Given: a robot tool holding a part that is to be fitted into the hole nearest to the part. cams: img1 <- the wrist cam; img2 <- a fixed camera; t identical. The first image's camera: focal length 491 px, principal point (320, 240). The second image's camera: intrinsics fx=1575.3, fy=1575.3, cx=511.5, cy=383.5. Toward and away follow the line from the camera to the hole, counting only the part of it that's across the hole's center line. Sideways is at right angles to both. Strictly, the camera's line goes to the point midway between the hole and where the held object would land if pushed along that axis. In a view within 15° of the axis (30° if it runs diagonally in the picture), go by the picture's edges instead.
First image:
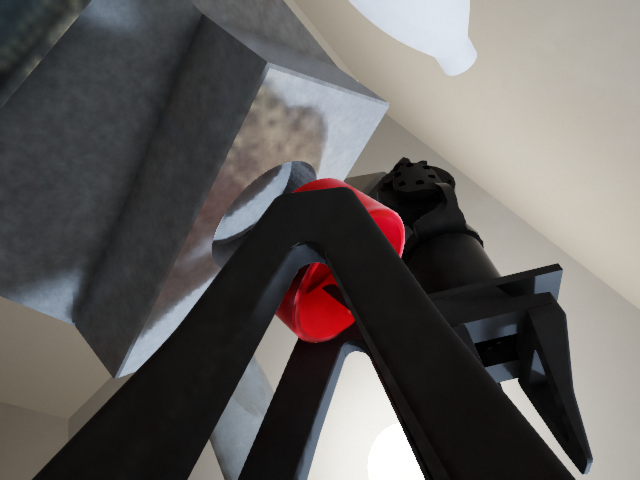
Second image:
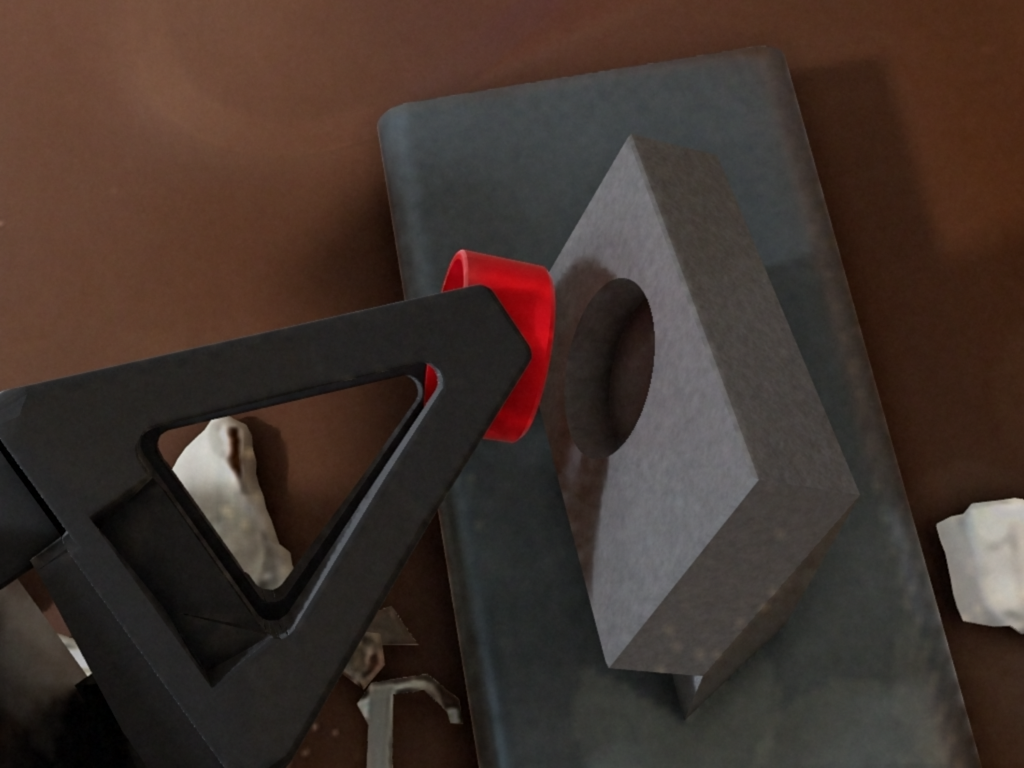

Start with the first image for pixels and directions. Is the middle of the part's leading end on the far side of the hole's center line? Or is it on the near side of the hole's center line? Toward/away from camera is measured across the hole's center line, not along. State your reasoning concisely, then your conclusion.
The first image: leading end at (302, 241), hole at (267, 218)
The second image: leading end at (531, 355), hole at (607, 368)
Let g be the gap along the axis, d the offset away from the first image's camera, and s the offset downward in the first image
s ≈ -1.6 mm
In the first image it looks 8.9 mm out along the axis: 0.88 g + 0.47 d = 8.9
In the second image it looks 13.1 mm out along the axis: 0.88 g - 0.44 d - 0.16 s = 13.1
Solving: g = 12.4 mm, d = -4.3 mm
=> near side
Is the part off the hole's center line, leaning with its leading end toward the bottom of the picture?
yes
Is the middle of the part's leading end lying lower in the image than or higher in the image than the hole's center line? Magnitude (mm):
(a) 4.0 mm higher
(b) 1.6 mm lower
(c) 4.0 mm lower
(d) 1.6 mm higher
d
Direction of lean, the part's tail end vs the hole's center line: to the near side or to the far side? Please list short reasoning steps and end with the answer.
If it were straight, the part would be seen about 67° from end-on
It's seen about 55° from end-on
Its tail end leans 67 - 55 = 12° to the near side, so its leading end points to the far side
=> near side
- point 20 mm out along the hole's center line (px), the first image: (327, 273)
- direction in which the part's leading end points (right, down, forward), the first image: [-0.67, -0.49, 0.55]
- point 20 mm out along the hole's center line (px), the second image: (502, 349)
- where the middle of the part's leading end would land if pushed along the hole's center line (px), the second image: (595, 366)
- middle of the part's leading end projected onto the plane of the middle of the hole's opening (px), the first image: (265, 206)
